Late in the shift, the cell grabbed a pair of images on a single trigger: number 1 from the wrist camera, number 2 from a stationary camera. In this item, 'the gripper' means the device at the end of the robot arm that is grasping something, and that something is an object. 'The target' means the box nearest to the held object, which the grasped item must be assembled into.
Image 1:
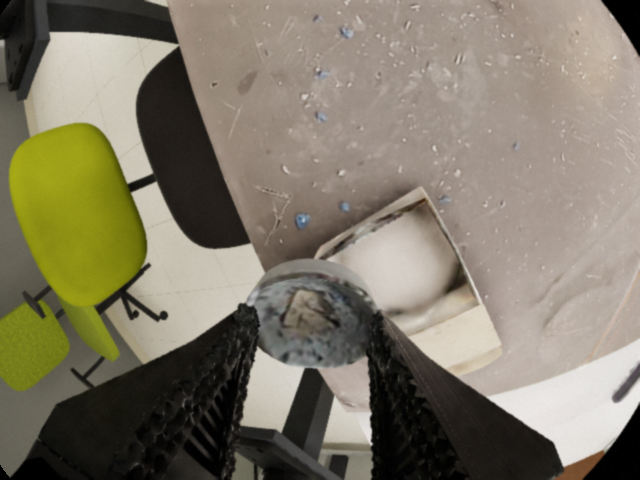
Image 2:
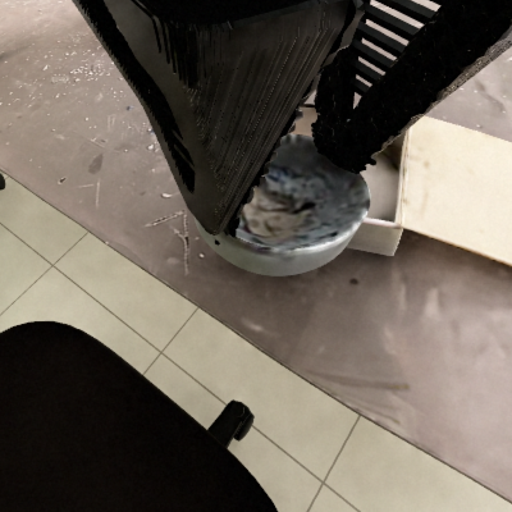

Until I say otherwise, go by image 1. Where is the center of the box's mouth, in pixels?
(400, 288)
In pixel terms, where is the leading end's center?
(312, 308)
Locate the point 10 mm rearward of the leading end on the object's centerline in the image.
(311, 325)
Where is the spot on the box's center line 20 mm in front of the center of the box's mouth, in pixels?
(401, 324)
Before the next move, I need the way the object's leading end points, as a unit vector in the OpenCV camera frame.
[0.04, -0.44, 0.90]
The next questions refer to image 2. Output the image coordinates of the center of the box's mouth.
(328, 154)
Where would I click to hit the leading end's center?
(272, 215)
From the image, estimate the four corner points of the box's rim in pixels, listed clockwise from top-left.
(274, 102), (412, 114), (401, 223), (239, 196)
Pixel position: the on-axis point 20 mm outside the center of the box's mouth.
(332, 110)
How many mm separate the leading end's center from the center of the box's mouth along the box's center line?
5.0 mm
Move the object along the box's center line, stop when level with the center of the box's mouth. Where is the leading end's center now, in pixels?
(273, 224)
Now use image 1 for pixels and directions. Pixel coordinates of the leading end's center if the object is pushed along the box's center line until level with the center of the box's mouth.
(315, 300)
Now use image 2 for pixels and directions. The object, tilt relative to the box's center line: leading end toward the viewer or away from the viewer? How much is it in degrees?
7° toward
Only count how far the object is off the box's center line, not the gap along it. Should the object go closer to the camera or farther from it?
Farther
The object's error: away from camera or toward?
Toward the camera.
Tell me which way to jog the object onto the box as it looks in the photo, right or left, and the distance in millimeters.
Right, 17.9 millimeters
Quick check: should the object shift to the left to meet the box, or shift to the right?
It should shift to the right.
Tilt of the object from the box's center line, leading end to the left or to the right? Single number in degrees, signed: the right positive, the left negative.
-8
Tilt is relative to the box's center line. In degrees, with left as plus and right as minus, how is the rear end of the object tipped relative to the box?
-8°
